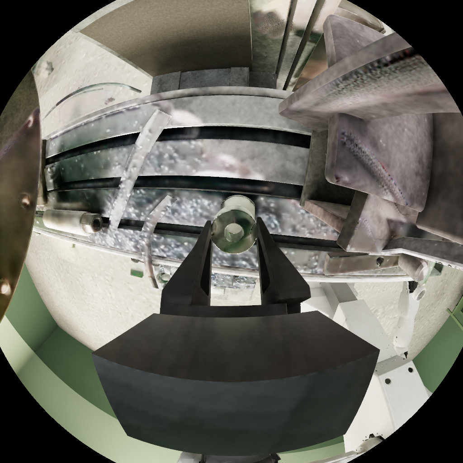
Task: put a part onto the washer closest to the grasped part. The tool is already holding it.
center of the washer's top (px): [237, 215]
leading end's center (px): [234, 225]
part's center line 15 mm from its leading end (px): [234, 230]
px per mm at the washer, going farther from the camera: 0.8
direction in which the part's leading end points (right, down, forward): [0.02, -0.33, 0.94]
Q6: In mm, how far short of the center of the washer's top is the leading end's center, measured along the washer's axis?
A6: Unclear at this size: probably 25 to 46 mm. A closer look would help.
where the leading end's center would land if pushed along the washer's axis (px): [237, 215]
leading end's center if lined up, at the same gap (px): [234, 226]
